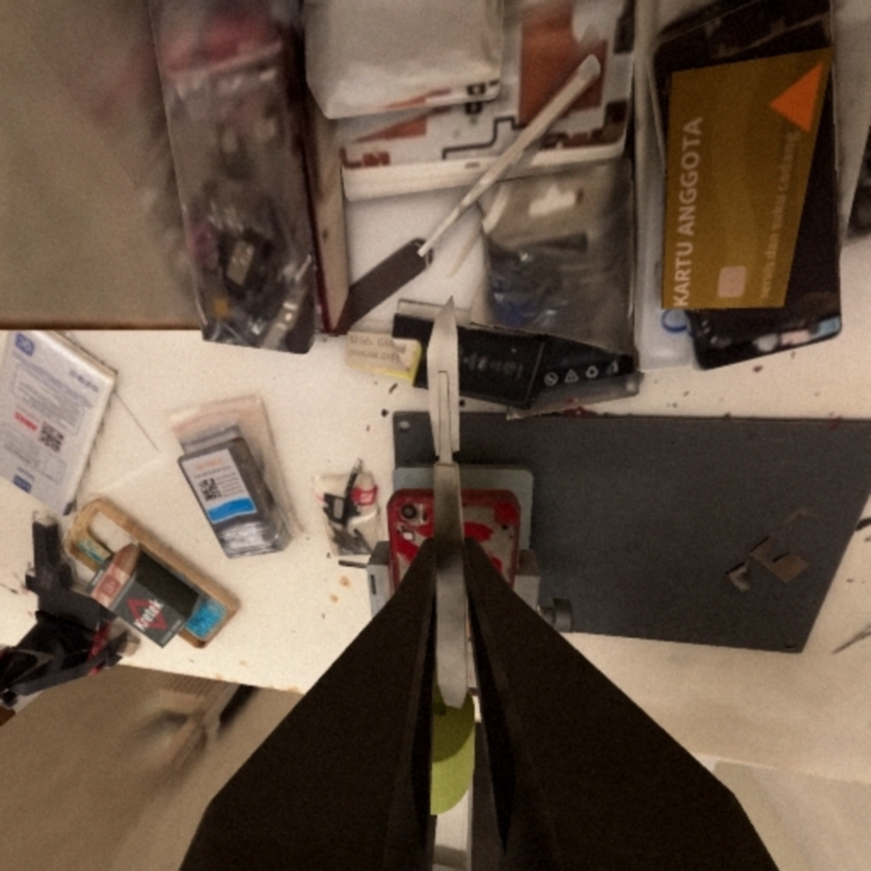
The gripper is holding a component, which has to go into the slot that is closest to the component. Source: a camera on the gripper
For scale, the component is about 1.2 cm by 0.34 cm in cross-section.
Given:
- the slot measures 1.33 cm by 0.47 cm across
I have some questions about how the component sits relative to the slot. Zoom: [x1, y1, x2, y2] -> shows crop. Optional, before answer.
[370, 610, 550, 790]
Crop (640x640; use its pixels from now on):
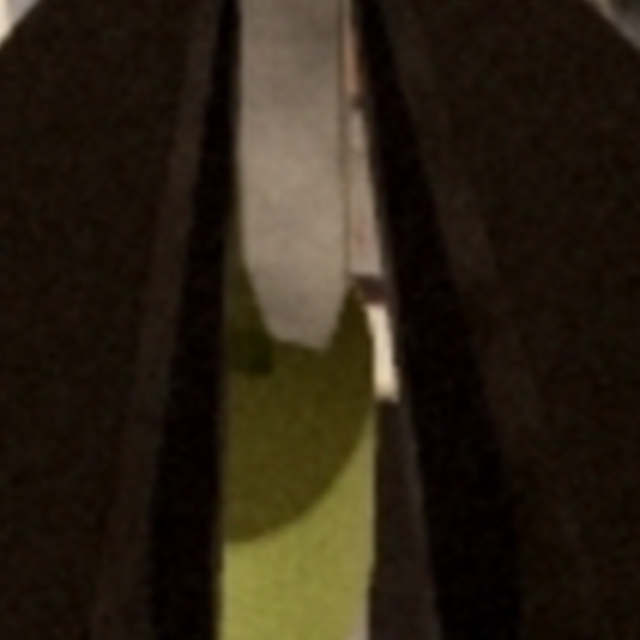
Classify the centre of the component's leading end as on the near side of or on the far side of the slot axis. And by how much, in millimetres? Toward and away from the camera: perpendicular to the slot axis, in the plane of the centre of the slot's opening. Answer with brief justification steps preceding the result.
Leading end at [300, 332], slot at [217, 348]
Gap along the axis ≈ 8.0 mm
Pushed straight in, it lands at [300, 383]
Its miss has a component of 37.0 px to the near side
Scale that way ≈ 10.02 px/mm
Offset = 37.0 / 10.02 = 3.7 mm
So: Near side, 3.7 mm
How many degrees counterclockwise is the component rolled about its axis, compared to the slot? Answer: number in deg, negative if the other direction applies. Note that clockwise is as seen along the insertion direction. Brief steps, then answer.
Across its leading end, its midline runs from [268, 324] to [333, 340]
Matched to the slot, that would run from [267, 329] to [333, 335]
So it's rolled about 9° clockwise
So: -9
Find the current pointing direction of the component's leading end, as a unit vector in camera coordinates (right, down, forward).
[0.04, 0.96, 0.29]
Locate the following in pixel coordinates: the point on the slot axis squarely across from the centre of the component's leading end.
[215, 298]
